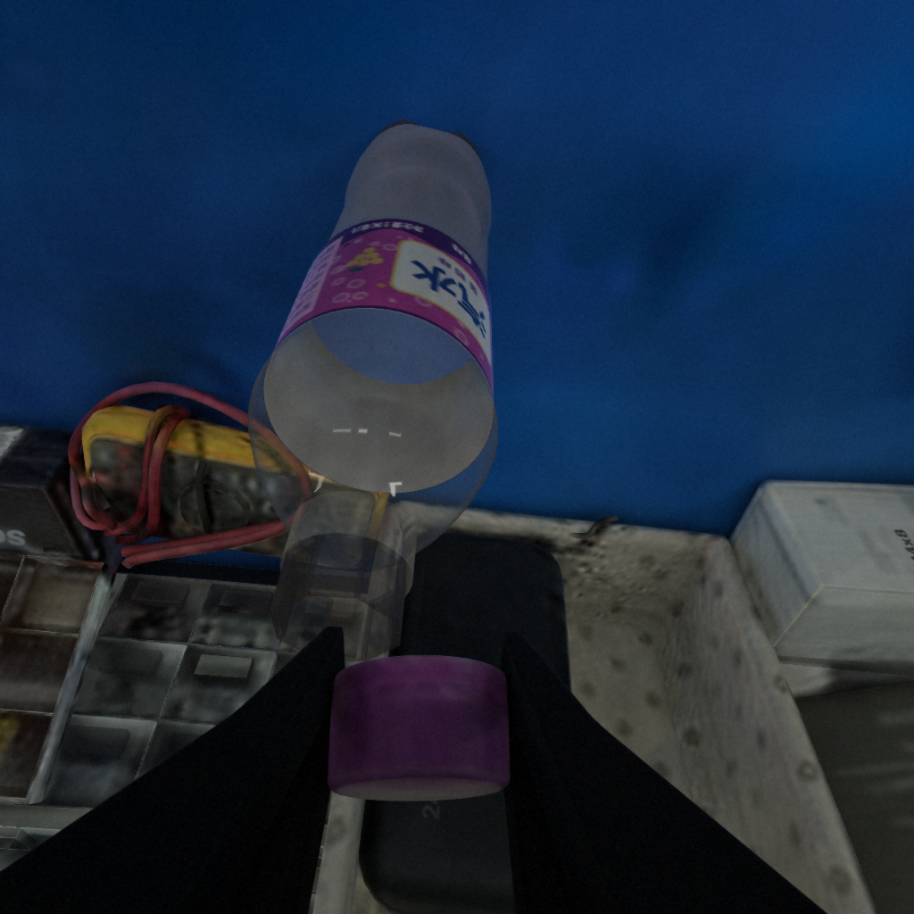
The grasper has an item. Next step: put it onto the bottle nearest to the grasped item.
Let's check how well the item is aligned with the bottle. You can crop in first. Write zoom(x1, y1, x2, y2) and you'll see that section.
zoom(110, 464, 560, 914)
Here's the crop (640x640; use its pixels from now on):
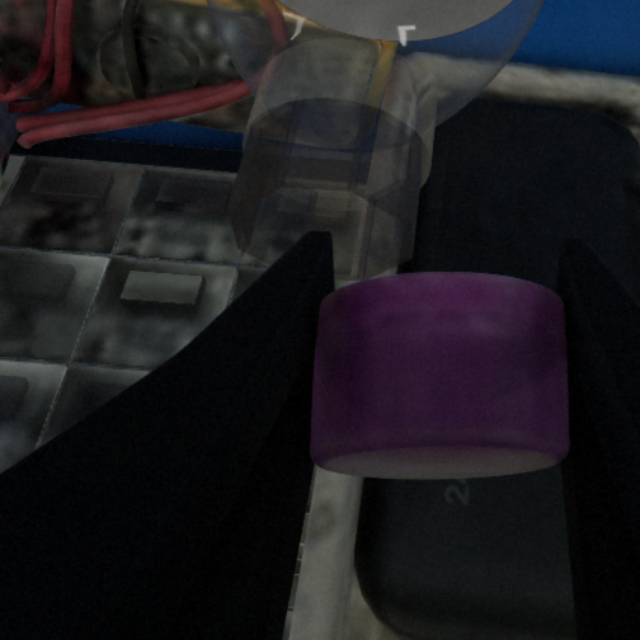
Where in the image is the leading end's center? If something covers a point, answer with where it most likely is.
[442, 308]
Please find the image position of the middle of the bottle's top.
[322, 234]
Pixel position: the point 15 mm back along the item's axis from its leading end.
[440, 445]
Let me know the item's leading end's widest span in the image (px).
246 px
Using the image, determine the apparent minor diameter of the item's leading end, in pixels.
70 px
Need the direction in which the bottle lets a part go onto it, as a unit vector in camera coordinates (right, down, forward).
[0.03, -0.68, 0.73]
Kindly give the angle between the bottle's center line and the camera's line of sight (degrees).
60°
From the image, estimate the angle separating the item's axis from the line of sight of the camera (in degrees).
75°
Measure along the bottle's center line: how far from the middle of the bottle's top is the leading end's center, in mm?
8.3 mm
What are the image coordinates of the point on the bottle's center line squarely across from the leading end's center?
[310, 294]
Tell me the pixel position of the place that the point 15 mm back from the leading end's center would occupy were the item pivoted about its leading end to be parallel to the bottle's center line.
[432, 437]
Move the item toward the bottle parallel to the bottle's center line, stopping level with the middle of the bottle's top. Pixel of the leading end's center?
[446, 248]
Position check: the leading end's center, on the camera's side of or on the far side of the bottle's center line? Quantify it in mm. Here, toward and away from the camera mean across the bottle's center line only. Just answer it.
Far side, 0.1 mm
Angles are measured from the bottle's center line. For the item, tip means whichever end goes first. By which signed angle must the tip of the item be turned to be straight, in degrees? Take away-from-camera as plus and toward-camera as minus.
+11°
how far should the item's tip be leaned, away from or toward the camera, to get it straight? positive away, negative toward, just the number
+11°
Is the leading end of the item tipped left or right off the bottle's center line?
Left
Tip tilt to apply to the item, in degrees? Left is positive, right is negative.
-5°
